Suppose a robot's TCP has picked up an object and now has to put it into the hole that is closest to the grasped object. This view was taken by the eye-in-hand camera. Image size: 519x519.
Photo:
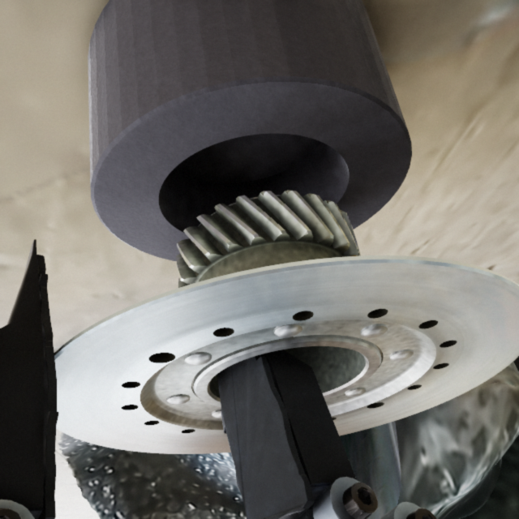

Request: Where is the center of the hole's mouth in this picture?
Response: (255, 196)

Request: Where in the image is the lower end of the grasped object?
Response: (264, 241)

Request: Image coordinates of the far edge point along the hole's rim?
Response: (262, 239)

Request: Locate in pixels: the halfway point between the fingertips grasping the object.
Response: (131, 265)

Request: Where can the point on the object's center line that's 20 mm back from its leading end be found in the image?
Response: (275, 306)

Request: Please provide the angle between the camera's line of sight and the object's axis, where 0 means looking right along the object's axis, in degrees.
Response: 56

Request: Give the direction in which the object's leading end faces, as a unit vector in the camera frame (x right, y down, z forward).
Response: [-0.14, -0.84, 0.53]

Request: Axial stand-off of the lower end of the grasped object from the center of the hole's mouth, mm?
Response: 7 mm

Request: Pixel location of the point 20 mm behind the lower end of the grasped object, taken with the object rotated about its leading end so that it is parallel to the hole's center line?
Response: (276, 310)

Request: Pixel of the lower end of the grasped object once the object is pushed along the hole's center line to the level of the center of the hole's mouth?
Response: (260, 220)

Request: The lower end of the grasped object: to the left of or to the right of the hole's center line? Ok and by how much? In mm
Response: 0 mm

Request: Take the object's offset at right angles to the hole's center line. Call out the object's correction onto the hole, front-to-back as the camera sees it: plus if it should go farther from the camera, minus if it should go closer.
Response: -13 mm

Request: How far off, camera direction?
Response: 13 mm too far from the camera.

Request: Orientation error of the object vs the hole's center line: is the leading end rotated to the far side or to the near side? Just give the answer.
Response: far side

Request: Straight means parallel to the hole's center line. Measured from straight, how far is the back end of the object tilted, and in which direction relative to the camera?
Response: 6°, toward the camera
